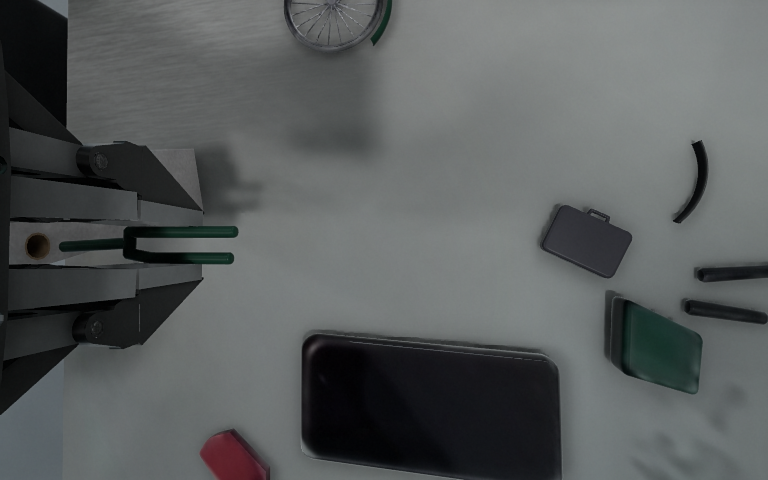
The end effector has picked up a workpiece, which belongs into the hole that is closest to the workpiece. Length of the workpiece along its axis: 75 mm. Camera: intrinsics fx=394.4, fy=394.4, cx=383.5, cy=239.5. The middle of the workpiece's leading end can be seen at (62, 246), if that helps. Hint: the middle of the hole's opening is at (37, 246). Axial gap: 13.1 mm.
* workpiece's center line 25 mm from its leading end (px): (117, 246)
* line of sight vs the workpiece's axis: 41.6°
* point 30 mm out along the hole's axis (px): (103, 245)
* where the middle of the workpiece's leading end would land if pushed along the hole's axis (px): (34, 247)
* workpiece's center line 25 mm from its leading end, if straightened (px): (118, 246)

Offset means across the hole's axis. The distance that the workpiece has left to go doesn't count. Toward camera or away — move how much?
1.6 mm away from the camera.

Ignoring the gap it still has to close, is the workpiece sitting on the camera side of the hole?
Yes

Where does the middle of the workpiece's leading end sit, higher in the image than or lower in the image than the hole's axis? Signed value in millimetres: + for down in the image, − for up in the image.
0.3

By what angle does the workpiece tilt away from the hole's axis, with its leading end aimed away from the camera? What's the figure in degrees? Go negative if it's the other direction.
1.1
